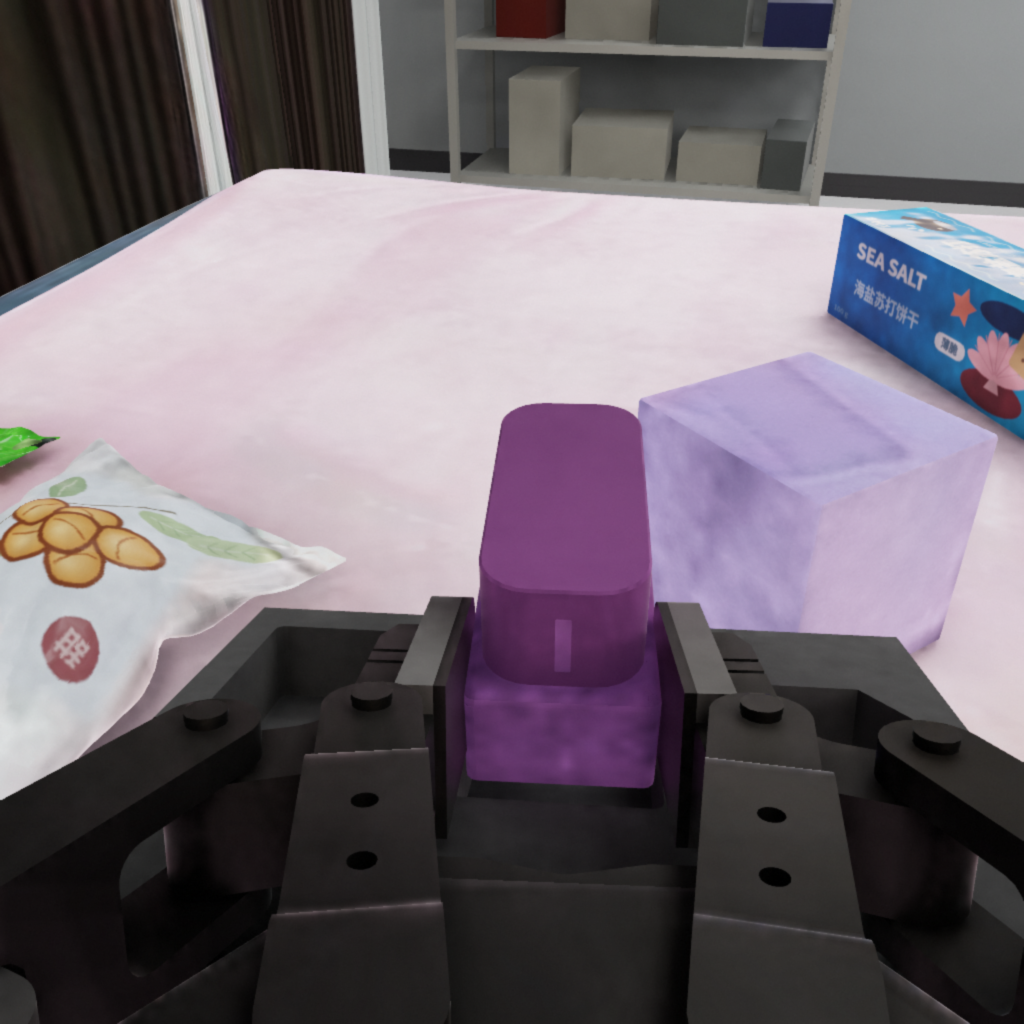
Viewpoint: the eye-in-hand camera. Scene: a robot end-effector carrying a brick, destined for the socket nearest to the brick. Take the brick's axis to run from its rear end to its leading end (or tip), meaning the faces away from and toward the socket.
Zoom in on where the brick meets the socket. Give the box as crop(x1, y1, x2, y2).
crop(330, 430, 860, 960)
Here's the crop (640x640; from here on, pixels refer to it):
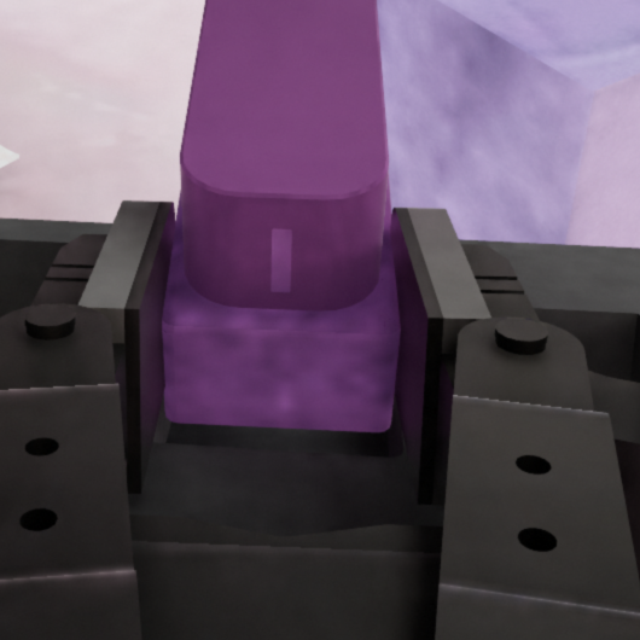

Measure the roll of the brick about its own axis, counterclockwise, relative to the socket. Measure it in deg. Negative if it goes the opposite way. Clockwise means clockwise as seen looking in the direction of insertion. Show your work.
Across its leading end, its midline runs from [186, 263] to [381, 270]
Matched to the socket, that would run from [186, 261] to [381, 272]
So it's rolled about 1° counterclockwise
=> +1

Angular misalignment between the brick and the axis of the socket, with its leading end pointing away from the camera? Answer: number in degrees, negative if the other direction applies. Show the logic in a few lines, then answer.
If it were straight, the brick would be seen about 68° from end-on
It's seen about 48° from end-on
Its rear end leans 68 - 48 = 20° closer to the camera, so its leading end points farther from the camera
=> +20

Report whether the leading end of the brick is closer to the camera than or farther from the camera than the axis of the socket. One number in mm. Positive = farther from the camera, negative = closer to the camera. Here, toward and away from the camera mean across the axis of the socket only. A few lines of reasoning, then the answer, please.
Leading end at [283, 266], socket at [280, 334]
Gap along the axis ≈ 10.9 mm
Pushed straight in, it lands at [281, 332]
Its miss has a component of 1.9 px farther from the camera
Scale that way ≈ 2.83 px/mm
Offset = 1.9 / 2.83 = 0.7 mm
=> +0.7

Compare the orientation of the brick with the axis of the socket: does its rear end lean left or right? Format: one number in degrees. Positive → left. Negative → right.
0

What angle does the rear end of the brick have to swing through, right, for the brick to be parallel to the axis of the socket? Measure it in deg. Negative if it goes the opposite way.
0

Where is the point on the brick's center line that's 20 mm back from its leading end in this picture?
[285, 162]

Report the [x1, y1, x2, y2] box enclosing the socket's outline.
[134, 248, 404, 458]

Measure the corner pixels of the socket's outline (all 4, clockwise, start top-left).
[195, 248], [384, 258], [404, 458], [134, 441]

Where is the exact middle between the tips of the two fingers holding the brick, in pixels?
[281, 291]

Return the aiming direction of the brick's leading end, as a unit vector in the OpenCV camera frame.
[0.01, 0.83, 0.56]
